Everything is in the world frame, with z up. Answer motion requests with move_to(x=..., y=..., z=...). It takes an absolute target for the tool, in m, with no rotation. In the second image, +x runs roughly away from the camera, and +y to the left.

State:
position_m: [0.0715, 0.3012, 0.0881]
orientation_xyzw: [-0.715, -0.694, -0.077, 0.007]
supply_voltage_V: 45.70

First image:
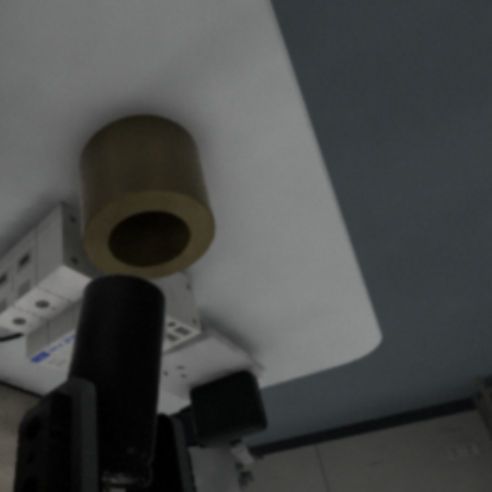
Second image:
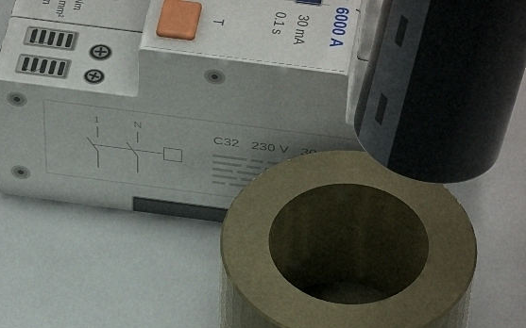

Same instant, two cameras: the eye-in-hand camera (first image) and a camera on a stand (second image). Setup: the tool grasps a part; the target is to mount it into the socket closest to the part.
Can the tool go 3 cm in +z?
move_to(x=0.0715, y=0.3012, z=0.1181)
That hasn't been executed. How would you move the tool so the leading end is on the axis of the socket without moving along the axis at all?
move_to(x=0.0678, y=0.3148, z=0.0881)
